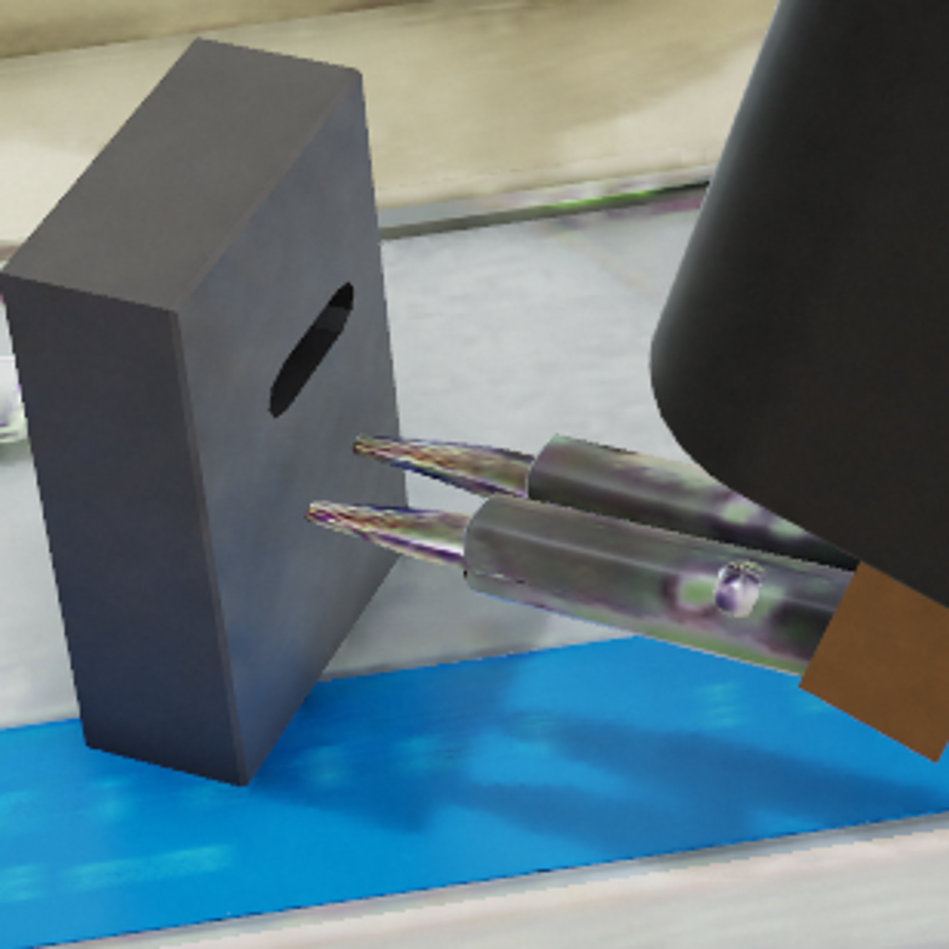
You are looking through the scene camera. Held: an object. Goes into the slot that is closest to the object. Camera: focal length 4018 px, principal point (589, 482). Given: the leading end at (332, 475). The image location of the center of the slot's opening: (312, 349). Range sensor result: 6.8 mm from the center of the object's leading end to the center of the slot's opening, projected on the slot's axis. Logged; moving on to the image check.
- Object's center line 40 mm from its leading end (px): (743, 573)
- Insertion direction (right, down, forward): [-0.92, -0.21, 0.32]
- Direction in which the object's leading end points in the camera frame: [-0.92, -0.22, 0.32]
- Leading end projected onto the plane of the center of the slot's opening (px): (265, 460)

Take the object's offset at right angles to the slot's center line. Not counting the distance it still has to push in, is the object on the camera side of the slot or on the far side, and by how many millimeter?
On the camera side, 5.1 mm.

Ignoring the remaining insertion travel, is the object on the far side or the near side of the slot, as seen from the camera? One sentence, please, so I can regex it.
It is on the near side.
